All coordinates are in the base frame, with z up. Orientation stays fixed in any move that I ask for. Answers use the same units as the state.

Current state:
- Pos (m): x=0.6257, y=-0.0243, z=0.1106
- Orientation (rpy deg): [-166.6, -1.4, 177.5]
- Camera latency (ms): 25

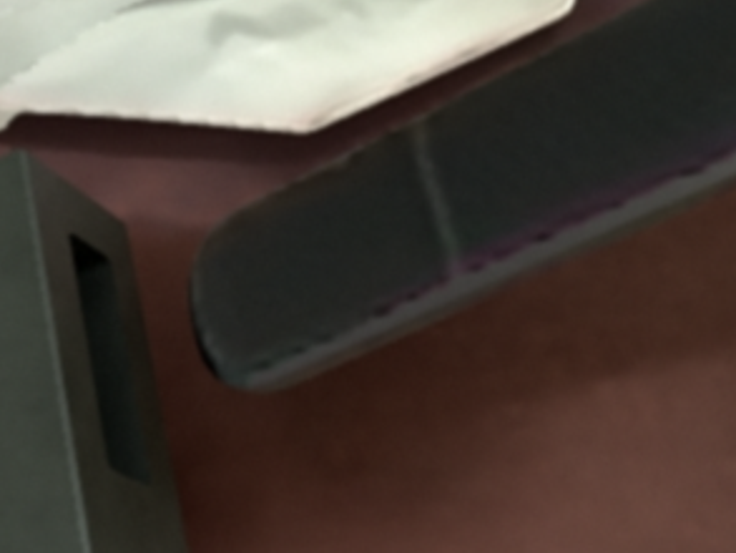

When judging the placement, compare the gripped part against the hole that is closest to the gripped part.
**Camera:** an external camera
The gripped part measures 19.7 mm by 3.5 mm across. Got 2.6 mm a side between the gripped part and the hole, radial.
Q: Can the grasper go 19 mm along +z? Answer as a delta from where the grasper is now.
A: x=0.0000, y=0.0000, z=0.0190
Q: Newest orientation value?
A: [-166.6, -1.4, 177.5]
